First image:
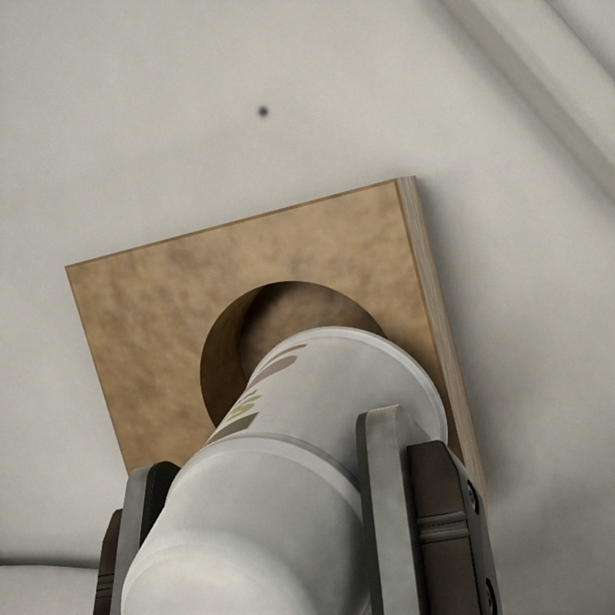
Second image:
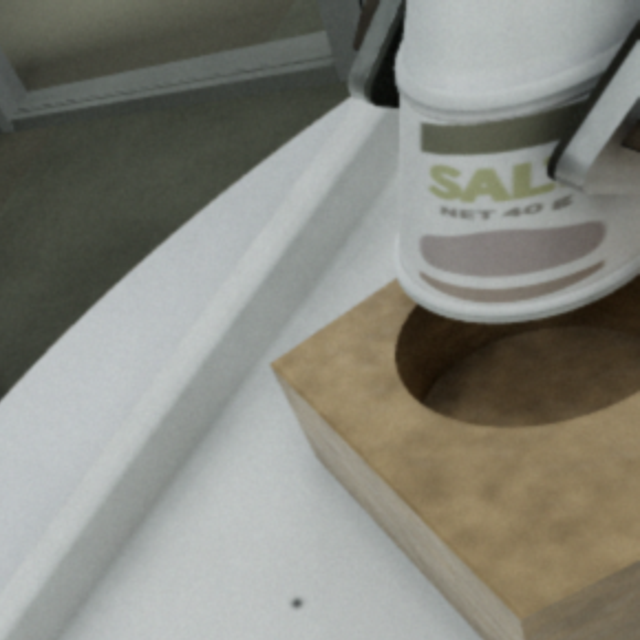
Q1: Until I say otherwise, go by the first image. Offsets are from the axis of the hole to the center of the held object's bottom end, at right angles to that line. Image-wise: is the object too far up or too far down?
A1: Too far down
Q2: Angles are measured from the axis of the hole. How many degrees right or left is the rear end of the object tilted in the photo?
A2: 3° left.
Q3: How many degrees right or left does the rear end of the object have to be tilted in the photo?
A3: 3° right.
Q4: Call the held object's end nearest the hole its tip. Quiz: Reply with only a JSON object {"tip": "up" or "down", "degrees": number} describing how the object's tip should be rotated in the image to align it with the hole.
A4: {"tip": "down", "degrees": 4}
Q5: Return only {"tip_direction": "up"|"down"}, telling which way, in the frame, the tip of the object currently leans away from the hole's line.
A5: {"tip_direction": "up"}
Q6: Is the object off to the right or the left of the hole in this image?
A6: The right
